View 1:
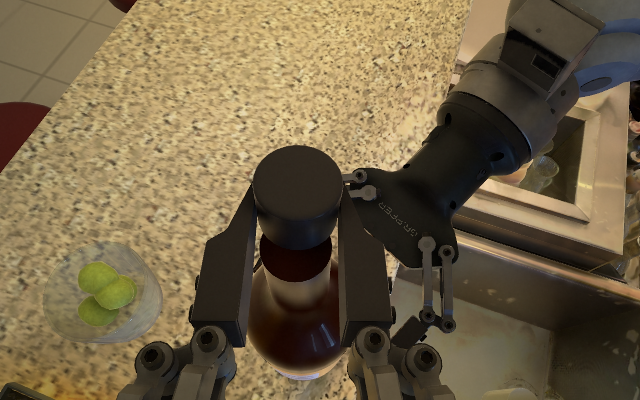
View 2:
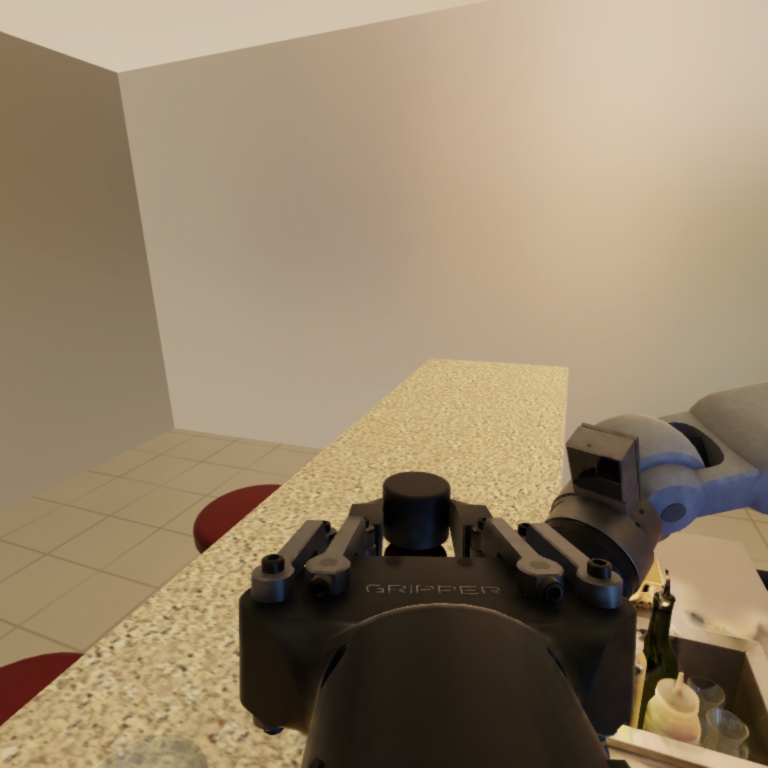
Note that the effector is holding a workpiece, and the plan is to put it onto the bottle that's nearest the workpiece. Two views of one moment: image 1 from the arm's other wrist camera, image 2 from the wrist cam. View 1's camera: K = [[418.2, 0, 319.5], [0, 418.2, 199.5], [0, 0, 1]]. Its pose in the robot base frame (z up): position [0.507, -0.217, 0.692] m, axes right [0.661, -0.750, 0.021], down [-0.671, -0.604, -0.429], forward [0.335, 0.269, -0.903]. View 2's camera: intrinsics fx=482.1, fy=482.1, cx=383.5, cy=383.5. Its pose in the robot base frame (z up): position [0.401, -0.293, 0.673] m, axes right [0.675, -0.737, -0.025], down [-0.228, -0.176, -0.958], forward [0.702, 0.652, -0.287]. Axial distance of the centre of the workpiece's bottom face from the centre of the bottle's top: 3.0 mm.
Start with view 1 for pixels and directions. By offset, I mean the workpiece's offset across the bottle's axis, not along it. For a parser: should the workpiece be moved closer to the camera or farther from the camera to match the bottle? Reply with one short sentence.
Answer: It should be moved closer to the camera.
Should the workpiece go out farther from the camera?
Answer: No
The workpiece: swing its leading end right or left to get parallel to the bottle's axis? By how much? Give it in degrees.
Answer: 2° right
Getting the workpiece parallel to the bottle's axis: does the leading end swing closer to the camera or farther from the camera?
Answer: farther
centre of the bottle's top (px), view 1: (295,245)
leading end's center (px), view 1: (297,213)
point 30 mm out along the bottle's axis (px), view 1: (292,214)
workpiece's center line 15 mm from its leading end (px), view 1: (298,193)
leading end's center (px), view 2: (415,531)
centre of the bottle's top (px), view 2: (415,553)
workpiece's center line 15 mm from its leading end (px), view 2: (416,501)
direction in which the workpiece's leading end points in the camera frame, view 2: [-0.01, 0.98, 0.20]
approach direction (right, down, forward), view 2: [0.03, 0.96, 0.29]
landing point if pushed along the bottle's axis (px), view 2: (415,537)
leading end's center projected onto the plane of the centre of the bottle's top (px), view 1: (298,216)
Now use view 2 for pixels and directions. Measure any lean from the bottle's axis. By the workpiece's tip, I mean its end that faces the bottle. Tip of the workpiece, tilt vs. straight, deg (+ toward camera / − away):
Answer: 5°
